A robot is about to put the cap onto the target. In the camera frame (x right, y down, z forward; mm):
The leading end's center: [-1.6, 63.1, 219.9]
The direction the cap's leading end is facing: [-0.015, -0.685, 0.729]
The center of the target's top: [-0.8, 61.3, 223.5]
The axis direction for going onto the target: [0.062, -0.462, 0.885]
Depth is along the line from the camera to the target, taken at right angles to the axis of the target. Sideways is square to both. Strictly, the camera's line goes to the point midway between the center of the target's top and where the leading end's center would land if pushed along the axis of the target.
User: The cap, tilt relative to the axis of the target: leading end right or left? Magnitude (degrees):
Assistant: 5 degrees left

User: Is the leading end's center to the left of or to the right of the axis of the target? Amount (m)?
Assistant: 0.001 m left

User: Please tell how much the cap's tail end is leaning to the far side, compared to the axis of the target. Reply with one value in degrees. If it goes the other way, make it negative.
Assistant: +15
